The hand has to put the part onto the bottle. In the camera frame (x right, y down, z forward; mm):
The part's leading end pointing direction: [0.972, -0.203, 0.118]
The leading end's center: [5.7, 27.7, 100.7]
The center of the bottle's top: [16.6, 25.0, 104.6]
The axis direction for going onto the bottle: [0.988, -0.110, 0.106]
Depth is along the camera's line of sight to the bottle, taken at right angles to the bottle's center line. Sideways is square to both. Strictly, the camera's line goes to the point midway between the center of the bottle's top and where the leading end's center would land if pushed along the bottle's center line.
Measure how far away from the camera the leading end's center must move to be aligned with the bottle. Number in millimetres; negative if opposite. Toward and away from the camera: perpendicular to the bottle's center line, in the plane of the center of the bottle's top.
2
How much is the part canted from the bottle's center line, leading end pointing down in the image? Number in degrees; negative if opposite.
-5.4
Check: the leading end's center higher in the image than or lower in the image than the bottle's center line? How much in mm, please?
Lower, 2 mm
